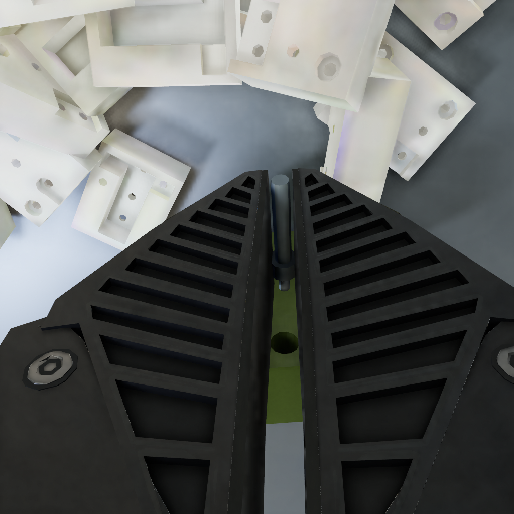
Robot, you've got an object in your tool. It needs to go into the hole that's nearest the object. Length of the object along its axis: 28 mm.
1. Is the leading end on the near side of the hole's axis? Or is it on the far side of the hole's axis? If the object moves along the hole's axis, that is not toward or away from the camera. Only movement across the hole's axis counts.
Near side
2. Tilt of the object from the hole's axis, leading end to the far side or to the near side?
Far side
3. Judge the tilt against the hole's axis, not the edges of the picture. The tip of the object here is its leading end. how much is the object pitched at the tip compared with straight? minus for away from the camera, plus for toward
-9.4°
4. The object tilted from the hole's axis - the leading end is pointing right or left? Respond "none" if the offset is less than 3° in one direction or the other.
none
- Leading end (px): (284, 286)
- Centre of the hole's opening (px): (284, 342)
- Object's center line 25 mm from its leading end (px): (281, 194)
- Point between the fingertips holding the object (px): (282, 234)
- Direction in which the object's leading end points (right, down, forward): [0.06, 0.72, 0.69]
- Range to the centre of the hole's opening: 12.0 cm
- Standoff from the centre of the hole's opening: 23.8 mm
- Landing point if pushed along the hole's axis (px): (284, 361)
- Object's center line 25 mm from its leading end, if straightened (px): (284, 182)
